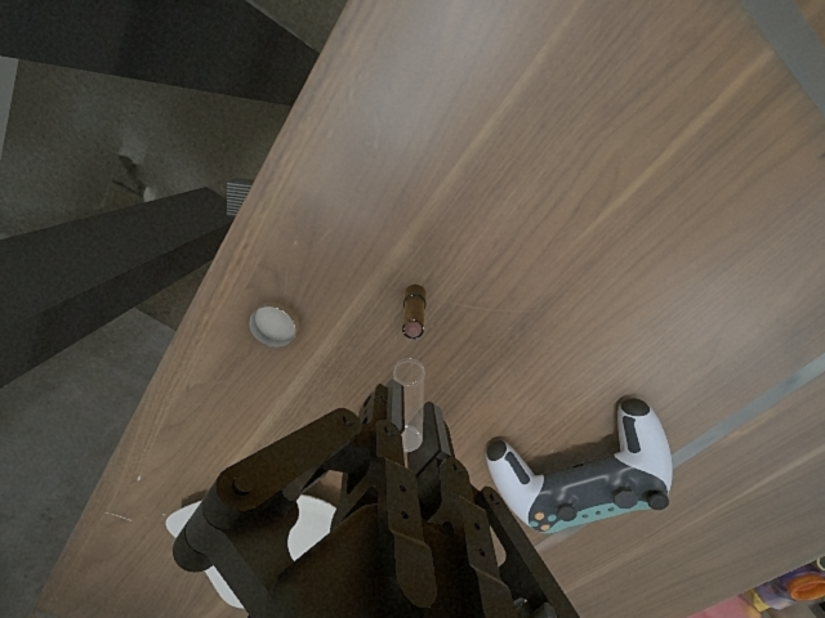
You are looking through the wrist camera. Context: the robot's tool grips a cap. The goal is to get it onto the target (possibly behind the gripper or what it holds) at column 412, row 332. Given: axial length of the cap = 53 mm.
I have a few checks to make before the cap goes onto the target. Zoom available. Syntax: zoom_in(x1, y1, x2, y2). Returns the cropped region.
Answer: zoom_in(370, 280, 500, 410)
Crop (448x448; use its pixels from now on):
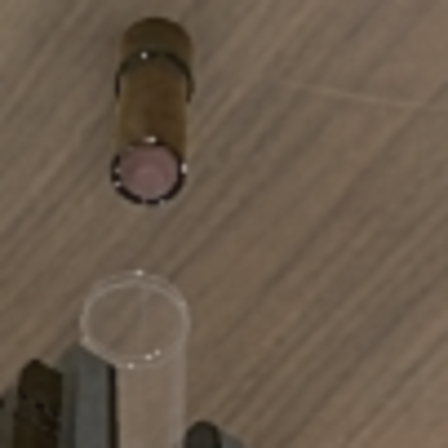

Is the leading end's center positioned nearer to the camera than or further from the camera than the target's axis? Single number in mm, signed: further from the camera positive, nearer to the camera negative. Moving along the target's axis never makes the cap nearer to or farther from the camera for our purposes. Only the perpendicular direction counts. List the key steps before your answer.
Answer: Leading end at (135, 315), target at (147, 181)
Gap along the axis ≈ 33.8 mm
Pushed straight on, it lands at (143, 212)
Its miss has a component of 31.0 px further from the camera
Scale that way ≈ 4.45 px/mm
Offset = 31.0 / 4.45 = 7.0 mm
Answer: 7.0

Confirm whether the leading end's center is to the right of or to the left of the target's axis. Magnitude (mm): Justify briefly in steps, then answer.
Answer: Leading end at (135, 315), target at (147, 181)
Gap along the axis ≈ 33.8 mm
Pushed straight on, it lands at (143, 212)
Its miss has a component of 2.4 px to the left
Scale that way ≈ 5.16 px/mm
Offset = 2.4 / 5.16 = 0.5 mm
Answer: 0.5 mm left

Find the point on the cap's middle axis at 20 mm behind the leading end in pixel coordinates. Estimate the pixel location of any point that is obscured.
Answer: (129, 392)

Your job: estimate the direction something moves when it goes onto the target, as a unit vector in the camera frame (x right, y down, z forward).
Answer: [0.03, -0.44, 0.90]

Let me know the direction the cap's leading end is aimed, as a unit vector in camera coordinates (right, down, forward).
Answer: [0.04, -0.45, 0.89]

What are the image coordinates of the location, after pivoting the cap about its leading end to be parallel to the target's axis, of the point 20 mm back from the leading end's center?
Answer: (130, 391)
